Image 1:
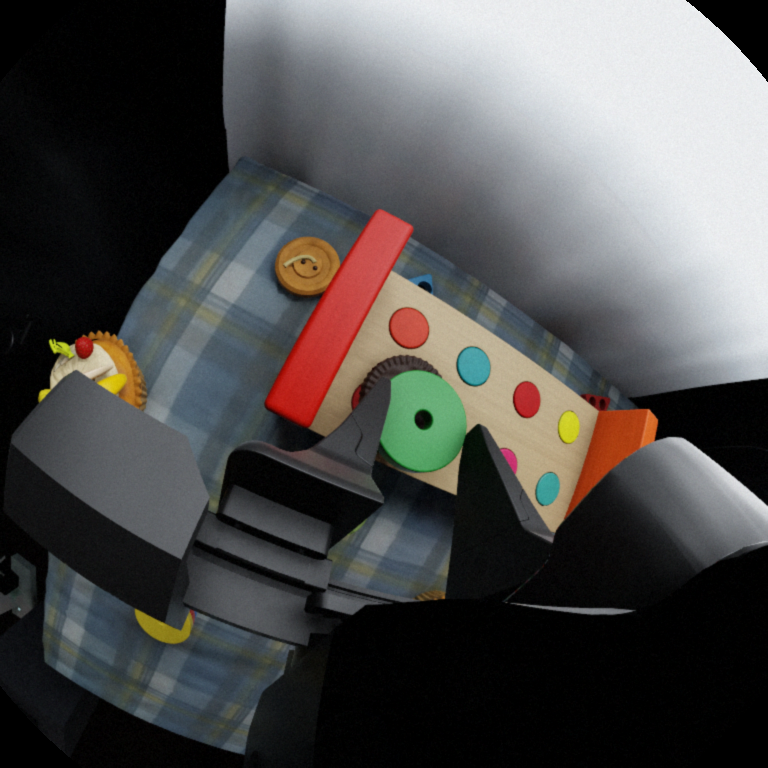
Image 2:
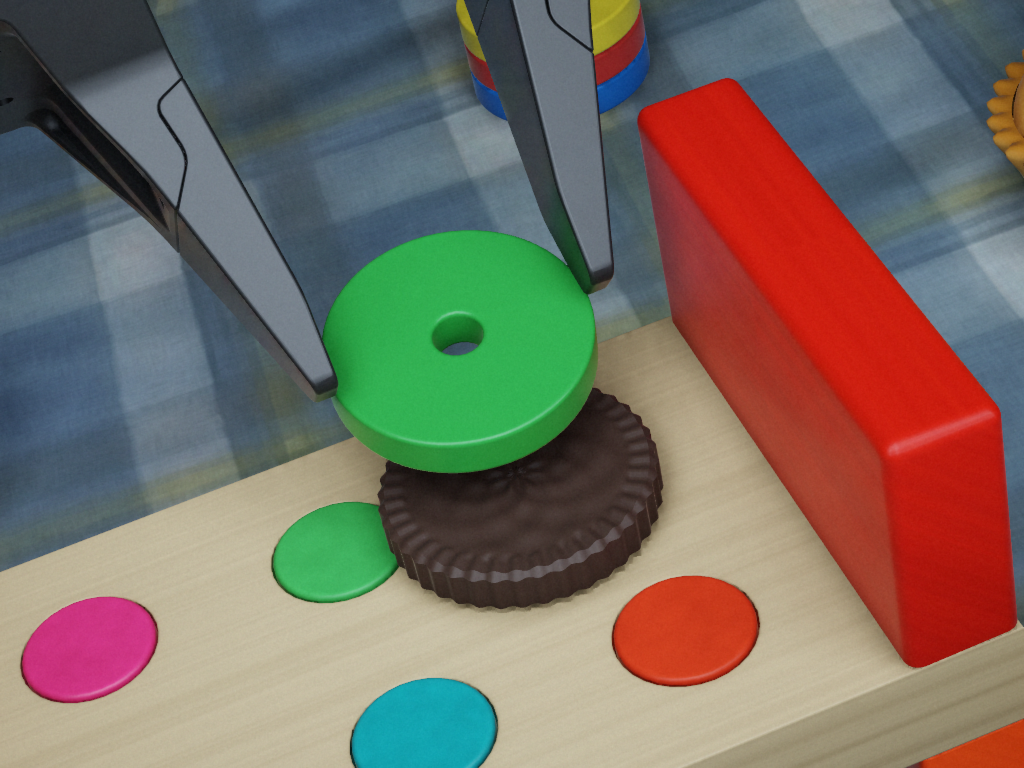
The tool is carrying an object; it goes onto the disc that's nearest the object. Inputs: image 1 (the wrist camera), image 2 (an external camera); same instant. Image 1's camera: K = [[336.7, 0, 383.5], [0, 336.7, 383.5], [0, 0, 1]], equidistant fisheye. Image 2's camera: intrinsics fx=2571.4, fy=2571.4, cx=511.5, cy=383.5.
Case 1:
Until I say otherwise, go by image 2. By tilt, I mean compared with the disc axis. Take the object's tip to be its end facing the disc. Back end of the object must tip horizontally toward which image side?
Left
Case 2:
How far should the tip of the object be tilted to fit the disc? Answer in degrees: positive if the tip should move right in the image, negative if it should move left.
+3°
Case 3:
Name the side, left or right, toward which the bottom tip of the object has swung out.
left
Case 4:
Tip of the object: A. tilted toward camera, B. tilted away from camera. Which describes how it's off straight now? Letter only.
B
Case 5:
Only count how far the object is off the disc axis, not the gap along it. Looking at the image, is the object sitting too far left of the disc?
Yes
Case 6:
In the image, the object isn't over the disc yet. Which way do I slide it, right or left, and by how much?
Right, 4 mm
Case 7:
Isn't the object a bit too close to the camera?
No
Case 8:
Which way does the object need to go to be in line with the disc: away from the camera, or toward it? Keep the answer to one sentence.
It needs to go toward the camera.
